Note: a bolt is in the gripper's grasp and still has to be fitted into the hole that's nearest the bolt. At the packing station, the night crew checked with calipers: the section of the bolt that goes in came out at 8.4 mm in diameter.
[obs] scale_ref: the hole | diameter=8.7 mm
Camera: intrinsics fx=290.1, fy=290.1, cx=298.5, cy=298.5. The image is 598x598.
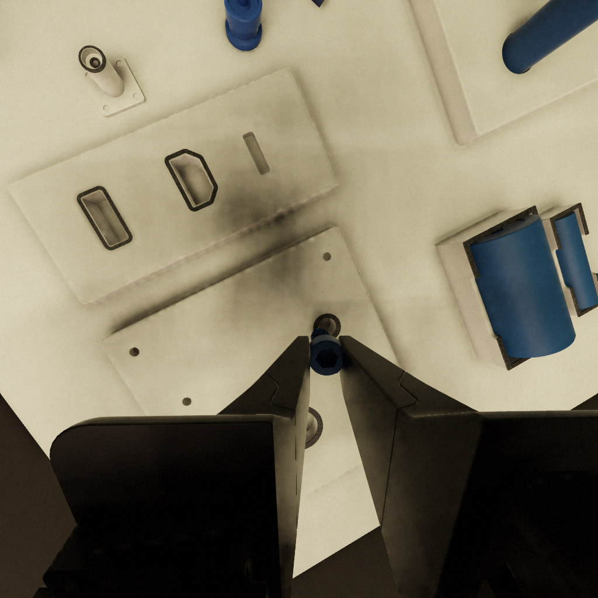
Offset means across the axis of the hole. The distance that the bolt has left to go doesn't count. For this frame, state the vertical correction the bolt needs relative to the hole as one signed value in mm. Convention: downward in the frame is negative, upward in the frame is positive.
+3.3 mm
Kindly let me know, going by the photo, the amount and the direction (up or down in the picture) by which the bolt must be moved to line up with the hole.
Up, 3.3 mm
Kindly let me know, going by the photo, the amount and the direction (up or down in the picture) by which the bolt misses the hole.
Down, 3.3 mm
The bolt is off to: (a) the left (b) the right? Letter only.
a
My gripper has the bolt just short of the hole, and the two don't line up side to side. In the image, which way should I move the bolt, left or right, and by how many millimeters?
Right, 4.2 mm
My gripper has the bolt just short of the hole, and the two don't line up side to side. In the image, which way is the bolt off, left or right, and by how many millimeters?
Left, 4.2 mm
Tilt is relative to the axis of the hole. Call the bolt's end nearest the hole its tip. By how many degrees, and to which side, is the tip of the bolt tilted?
9° to the right
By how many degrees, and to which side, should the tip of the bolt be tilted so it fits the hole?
9° to the left
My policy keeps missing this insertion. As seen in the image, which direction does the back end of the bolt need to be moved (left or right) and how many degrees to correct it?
Right, 9 degrees
